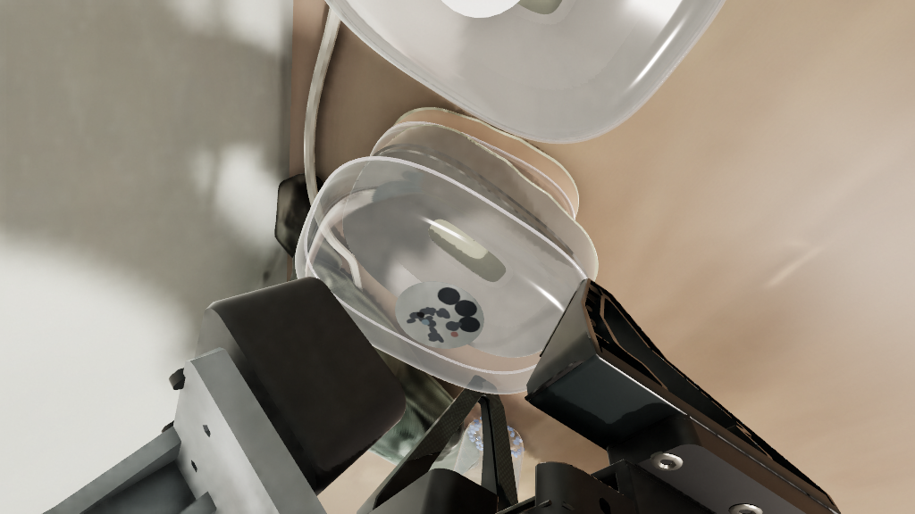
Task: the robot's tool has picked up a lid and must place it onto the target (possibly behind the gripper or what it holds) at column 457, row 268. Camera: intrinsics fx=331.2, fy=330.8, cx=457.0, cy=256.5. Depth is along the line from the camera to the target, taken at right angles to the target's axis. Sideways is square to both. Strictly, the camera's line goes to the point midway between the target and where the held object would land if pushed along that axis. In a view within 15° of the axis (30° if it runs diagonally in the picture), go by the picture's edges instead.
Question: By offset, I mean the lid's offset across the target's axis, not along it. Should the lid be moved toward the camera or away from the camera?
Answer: away from the camera

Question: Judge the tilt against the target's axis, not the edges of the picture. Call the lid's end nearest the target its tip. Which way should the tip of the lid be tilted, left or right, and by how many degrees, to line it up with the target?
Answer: Right, 9 degrees
